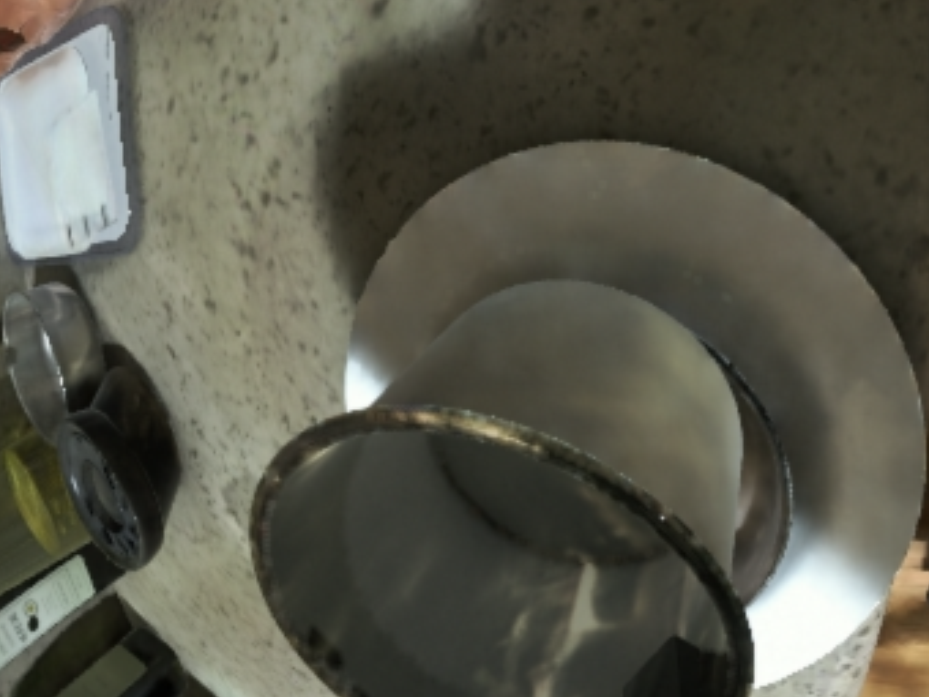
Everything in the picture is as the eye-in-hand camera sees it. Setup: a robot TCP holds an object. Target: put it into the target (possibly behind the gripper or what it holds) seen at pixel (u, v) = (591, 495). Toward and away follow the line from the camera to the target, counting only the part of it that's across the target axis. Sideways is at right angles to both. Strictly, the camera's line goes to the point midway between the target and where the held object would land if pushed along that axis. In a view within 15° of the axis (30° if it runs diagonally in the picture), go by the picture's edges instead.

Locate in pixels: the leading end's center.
[575, 437]
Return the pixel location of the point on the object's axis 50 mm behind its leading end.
[521, 553]
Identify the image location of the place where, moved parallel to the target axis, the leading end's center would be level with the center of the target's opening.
[605, 404]
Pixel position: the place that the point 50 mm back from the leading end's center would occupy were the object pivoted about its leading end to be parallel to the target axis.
[492, 530]
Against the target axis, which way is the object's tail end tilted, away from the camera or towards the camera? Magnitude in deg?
0 deg
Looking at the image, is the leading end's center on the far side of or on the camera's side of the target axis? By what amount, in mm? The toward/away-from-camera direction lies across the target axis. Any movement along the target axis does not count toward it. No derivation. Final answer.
Camera's side, 30.5 mm
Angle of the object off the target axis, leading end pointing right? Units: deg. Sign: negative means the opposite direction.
-9
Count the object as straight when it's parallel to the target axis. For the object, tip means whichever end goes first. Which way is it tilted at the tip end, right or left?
left
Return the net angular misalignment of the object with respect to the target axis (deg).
9 deg
